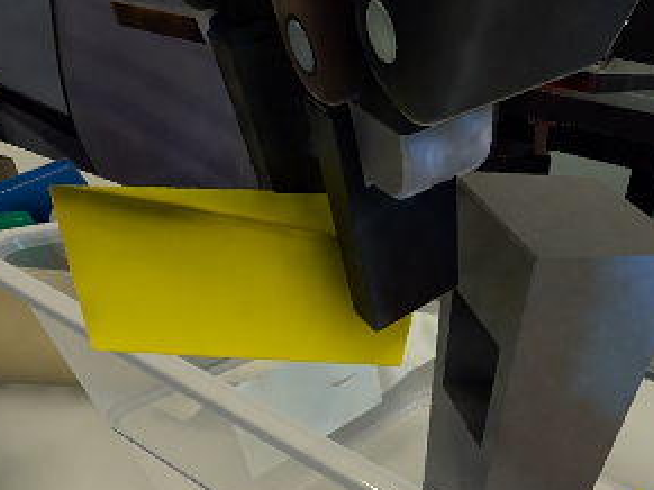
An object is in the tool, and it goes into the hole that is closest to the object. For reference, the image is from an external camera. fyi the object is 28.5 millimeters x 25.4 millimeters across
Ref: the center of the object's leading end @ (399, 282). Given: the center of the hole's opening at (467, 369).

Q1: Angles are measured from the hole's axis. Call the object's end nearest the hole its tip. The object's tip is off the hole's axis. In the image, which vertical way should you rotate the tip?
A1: Up
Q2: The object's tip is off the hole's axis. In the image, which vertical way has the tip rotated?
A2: Down
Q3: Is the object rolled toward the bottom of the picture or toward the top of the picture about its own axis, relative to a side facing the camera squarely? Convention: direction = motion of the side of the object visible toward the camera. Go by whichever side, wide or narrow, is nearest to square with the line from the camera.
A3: Down
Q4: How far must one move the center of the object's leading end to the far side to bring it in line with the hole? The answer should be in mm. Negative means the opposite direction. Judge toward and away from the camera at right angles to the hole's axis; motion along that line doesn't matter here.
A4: 9.0
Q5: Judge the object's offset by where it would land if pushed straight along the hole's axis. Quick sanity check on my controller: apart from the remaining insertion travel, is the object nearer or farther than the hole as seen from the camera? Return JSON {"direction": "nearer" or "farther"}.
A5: {"direction": "nearer"}
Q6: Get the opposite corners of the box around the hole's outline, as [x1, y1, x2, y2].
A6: [442, 284, 500, 449]
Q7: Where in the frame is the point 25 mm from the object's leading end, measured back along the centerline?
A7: (282, 267)
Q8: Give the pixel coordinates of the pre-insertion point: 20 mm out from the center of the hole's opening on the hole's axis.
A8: (395, 378)
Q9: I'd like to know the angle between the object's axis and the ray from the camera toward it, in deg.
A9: 73
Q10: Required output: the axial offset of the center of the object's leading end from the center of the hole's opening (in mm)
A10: 18.3
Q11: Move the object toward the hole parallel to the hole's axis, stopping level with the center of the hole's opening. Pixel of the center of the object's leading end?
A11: (472, 279)
